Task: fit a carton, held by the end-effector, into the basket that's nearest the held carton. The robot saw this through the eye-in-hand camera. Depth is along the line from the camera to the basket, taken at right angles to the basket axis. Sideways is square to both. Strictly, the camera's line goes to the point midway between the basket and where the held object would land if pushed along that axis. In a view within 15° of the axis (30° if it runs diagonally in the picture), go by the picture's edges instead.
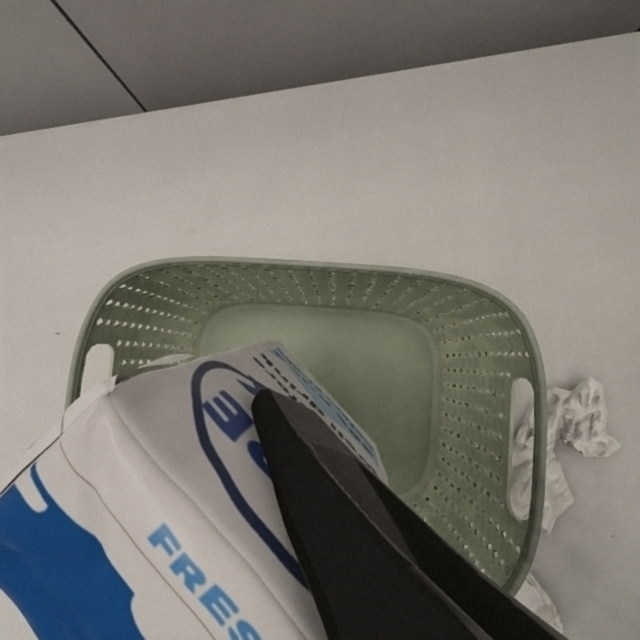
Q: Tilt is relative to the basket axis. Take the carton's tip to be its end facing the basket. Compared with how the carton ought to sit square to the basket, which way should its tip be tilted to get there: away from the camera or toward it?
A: Away from the camera

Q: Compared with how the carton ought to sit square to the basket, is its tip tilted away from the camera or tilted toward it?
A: Toward it

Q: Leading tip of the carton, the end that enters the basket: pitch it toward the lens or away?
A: Away

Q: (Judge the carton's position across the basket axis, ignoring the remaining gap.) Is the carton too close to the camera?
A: Yes.

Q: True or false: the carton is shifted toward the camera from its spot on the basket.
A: True
